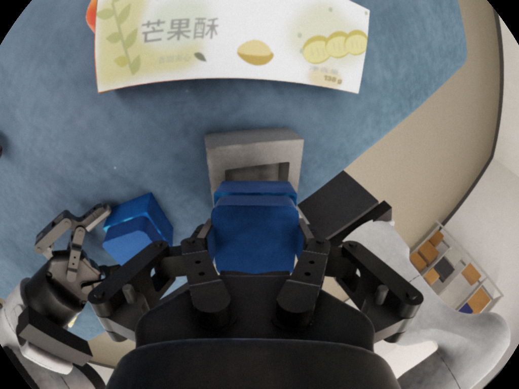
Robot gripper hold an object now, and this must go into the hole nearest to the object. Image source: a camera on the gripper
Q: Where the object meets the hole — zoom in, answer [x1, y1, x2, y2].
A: [210, 120, 370, 280]
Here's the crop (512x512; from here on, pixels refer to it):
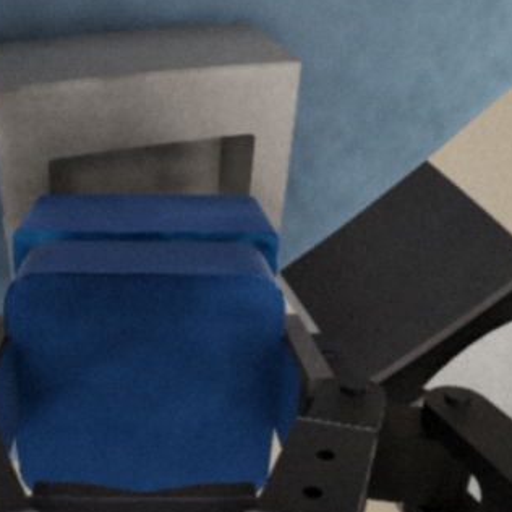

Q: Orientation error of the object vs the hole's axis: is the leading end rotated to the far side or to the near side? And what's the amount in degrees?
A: 23 degrees to the far side

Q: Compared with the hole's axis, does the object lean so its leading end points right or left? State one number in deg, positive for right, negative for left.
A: +8

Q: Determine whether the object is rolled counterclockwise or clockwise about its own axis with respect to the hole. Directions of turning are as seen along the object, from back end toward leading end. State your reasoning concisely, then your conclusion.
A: Across its leading end, its midline runs from (41, 297) to (250, 298)
Matched to the hole, that would run from (41, 301) to (251, 294)
So it's rolled about 3° clockwise
Final answer: Clockwise

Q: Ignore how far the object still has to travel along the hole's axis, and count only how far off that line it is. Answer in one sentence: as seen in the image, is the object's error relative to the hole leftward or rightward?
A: Its error is leftward.

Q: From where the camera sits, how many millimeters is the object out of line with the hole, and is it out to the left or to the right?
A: 10.7 mm, to the left

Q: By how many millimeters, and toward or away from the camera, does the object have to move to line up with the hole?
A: 4.6 mm toward the camera.

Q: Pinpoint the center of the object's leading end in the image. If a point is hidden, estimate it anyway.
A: (146, 298)

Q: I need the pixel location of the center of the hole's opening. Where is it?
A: (154, 234)

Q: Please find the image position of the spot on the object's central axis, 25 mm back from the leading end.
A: (145, 333)

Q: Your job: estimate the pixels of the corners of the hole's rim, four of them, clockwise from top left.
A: (46, 158), (255, 133), (238, 294), (62, 326)

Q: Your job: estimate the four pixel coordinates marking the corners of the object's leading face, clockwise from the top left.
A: (36, 194), (256, 195), (244, 390), (46, 389)

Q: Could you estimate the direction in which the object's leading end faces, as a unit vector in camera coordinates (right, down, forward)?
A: [-0.01, -0.29, 0.96]

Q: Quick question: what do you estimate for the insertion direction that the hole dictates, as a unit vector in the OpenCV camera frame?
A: [-0.28, -0.56, 0.78]

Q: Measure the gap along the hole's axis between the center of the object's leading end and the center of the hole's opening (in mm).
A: 20.8

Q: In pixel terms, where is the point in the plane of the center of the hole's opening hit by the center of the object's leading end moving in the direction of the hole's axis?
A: (129, 258)
